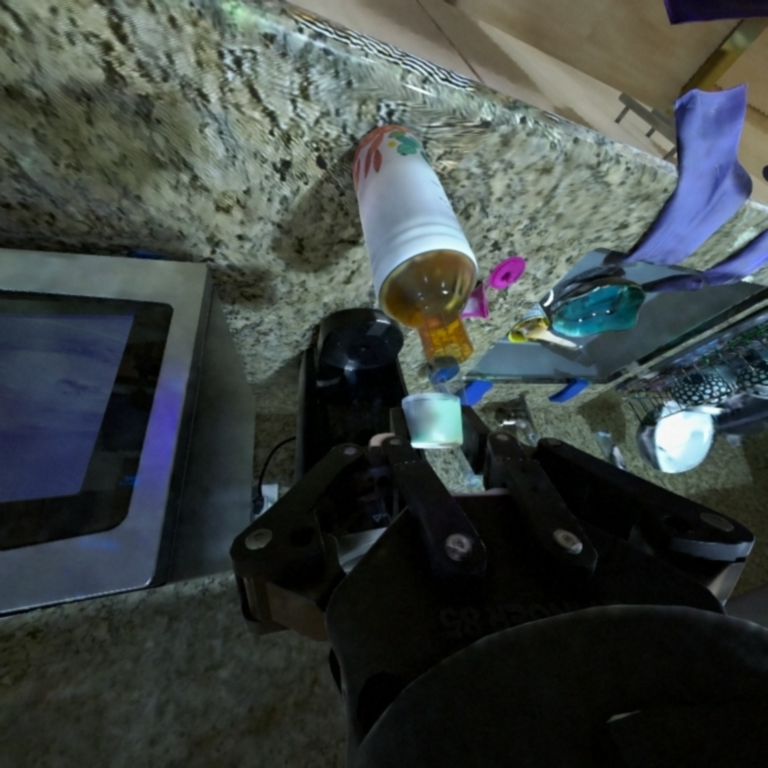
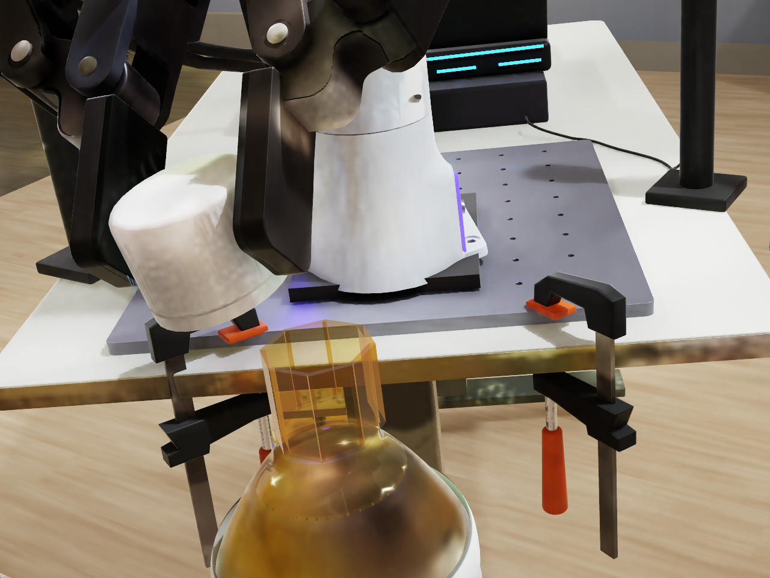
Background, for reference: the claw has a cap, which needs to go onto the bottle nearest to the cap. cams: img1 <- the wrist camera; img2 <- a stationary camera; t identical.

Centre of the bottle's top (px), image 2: (316, 346)
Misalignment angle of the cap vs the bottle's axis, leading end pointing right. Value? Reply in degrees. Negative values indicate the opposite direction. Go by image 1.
13
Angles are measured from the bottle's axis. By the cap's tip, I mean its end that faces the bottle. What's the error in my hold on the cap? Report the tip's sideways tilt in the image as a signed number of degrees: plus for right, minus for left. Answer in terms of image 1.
13°
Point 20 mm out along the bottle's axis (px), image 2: (304, 267)
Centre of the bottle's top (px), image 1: (450, 355)
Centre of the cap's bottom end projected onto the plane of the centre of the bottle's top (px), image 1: (422, 369)
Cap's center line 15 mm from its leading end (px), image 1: (431, 427)
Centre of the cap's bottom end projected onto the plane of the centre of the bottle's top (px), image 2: (239, 368)
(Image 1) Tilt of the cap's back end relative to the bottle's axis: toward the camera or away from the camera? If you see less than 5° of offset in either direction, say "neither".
Away
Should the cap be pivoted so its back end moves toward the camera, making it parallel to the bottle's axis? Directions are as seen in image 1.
Yes
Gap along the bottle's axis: 20 mm
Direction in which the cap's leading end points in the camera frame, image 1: [0.02, -0.95, 0.32]
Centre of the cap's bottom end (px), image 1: (430, 400)
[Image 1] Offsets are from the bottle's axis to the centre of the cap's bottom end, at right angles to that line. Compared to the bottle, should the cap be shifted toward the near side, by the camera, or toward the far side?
Toward the near side, 6 mm.
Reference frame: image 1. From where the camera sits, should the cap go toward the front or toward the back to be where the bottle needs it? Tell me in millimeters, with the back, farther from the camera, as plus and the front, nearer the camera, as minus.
-6 mm
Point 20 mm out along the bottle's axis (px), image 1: (460, 387)
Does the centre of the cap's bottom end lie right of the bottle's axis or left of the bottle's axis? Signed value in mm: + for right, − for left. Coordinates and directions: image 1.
-17
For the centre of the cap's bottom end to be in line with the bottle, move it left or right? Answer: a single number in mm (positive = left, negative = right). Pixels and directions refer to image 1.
-17
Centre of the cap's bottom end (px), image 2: (223, 286)
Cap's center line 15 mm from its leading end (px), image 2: (194, 228)
